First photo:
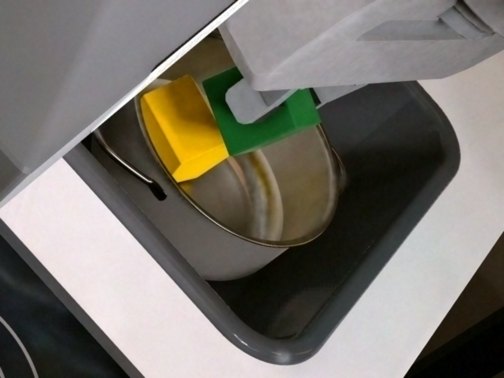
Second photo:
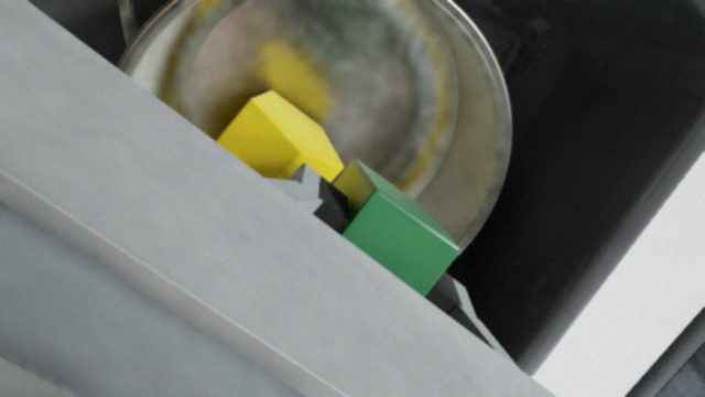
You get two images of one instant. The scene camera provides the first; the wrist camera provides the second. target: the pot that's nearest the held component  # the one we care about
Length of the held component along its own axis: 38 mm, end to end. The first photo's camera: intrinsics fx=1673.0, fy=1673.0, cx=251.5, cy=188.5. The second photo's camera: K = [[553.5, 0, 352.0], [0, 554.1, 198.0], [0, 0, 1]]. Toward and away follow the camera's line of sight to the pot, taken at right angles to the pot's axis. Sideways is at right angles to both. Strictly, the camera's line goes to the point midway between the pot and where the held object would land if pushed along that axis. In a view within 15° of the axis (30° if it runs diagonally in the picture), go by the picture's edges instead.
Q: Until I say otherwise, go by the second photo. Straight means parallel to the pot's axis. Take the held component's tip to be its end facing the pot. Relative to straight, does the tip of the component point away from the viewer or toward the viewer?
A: away
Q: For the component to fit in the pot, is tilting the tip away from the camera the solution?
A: No
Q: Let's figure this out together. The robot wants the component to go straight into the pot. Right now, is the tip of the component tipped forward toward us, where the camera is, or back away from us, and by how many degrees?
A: Back away from us, 16.5 degrees.
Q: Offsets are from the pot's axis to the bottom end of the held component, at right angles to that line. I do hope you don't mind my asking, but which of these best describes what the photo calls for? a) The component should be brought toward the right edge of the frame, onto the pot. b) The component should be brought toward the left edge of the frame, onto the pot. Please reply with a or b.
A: b
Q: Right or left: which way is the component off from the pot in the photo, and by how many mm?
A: Right, 6.2 mm
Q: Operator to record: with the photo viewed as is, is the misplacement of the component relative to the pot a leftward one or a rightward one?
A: Rightward
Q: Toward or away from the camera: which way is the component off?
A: Away from the camera
